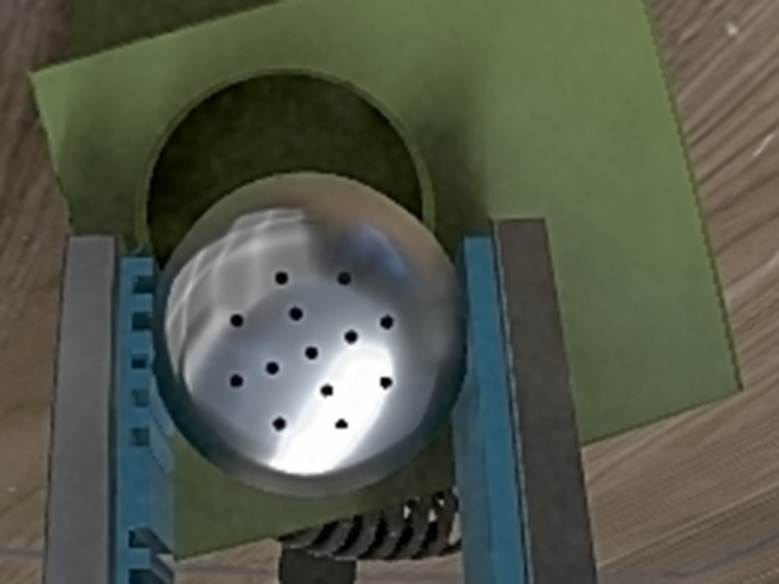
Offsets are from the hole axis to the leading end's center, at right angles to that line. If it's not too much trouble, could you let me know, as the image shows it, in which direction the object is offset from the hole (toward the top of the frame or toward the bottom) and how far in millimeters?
Toward the bottom of the frame, 10.5 mm

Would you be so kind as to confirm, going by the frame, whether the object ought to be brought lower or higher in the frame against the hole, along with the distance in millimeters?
Higher, 10.5 mm

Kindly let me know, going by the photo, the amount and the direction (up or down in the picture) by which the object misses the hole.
Down, 10.5 mm

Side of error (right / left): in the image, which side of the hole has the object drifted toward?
Right

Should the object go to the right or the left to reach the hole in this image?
The left
